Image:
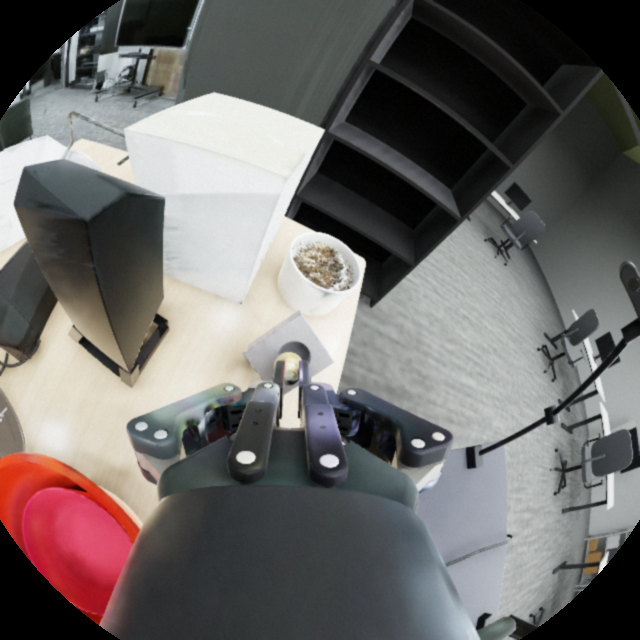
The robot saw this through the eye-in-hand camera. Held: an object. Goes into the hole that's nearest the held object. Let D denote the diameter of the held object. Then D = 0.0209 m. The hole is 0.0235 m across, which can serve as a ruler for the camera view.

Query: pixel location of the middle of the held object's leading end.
x=288, y=366
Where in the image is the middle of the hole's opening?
x=294, y=357
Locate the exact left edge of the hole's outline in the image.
x=277, y=357
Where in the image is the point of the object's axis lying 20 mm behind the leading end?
x=288, y=375
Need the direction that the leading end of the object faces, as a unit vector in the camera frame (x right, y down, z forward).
[-0.12, -0.11, 0.99]
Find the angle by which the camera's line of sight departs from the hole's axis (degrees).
16°
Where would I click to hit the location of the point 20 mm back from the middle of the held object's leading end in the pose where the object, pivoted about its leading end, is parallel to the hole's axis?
x=288, y=376
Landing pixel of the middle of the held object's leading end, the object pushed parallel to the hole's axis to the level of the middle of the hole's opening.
x=288, y=365
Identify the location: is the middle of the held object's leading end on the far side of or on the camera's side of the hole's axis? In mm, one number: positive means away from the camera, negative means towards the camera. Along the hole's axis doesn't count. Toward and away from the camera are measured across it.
5.6
